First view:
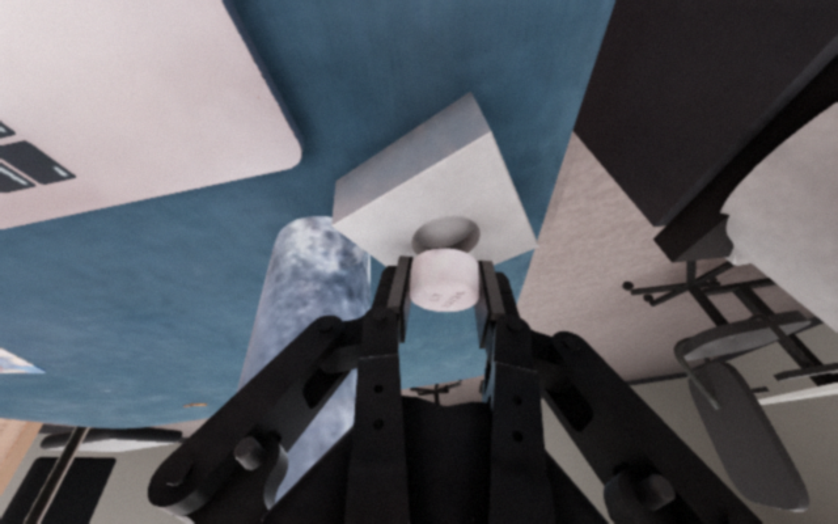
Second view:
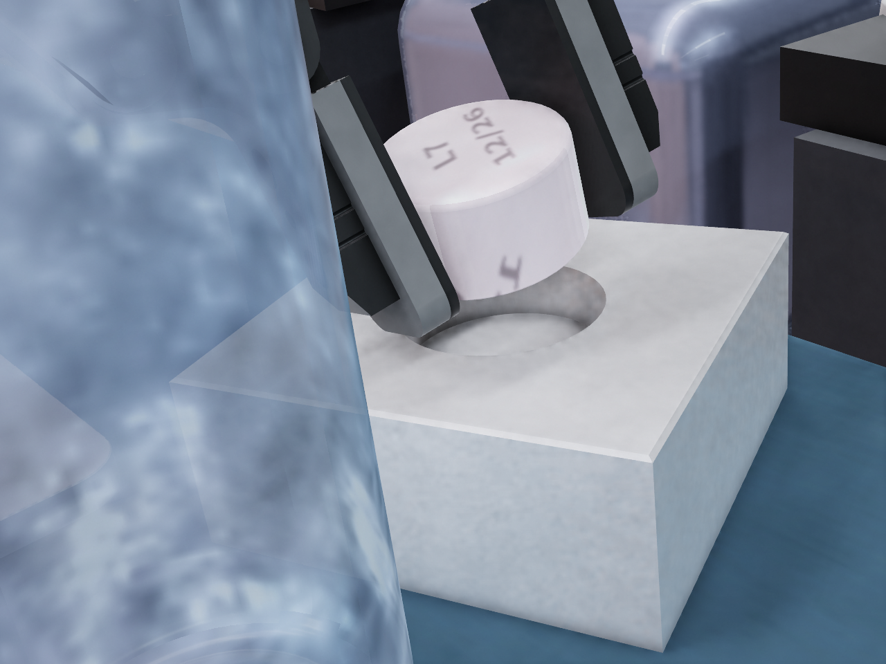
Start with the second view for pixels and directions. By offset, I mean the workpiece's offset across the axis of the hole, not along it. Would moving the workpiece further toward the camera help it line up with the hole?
No
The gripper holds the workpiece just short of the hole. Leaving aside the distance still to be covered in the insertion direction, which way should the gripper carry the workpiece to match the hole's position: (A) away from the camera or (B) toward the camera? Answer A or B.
A
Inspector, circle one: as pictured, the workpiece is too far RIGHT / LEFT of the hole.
Left
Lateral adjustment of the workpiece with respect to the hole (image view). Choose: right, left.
Right
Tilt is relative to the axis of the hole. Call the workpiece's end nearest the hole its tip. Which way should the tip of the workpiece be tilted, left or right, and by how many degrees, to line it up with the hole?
Left, 6 degrees
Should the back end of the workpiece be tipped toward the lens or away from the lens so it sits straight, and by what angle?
Away from the lens, 10°
